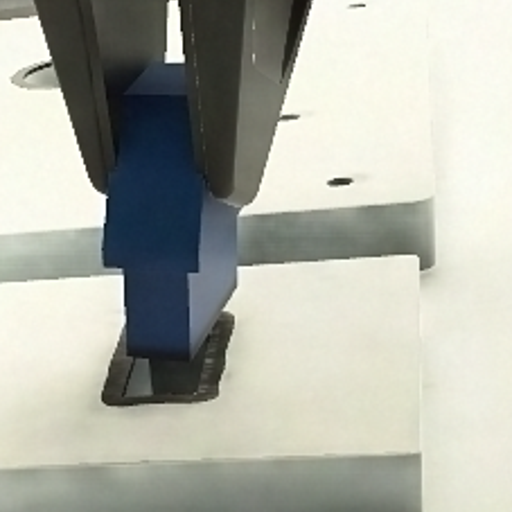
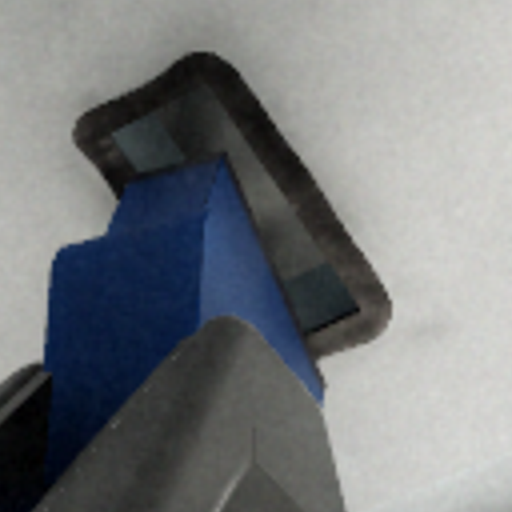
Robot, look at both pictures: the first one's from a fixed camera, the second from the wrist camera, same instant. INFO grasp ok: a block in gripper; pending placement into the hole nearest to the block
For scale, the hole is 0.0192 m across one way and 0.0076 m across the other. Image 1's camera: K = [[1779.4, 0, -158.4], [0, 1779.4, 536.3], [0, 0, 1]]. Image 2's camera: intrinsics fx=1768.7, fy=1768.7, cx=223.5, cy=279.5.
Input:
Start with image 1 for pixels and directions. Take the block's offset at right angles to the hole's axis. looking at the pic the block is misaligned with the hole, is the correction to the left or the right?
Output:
to the left

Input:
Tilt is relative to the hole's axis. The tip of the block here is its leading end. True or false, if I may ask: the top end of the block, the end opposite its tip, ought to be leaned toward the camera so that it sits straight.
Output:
False

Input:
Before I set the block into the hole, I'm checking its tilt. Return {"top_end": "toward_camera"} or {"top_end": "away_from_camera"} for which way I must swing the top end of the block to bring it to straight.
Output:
{"top_end": "away_from_camera"}

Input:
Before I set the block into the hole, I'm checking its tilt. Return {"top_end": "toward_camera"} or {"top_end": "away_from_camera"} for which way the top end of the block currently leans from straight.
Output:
{"top_end": "toward_camera"}

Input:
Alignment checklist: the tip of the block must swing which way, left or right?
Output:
right

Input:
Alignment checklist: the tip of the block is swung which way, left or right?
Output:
left

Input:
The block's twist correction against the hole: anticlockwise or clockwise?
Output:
The twist correction is anticlockwise.

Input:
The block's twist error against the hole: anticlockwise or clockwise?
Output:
The twist error is clockwise.

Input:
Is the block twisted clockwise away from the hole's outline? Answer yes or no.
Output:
Yes

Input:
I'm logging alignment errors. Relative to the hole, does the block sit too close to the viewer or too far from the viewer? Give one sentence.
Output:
It sits too far from the viewer.

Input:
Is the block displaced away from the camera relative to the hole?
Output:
Yes
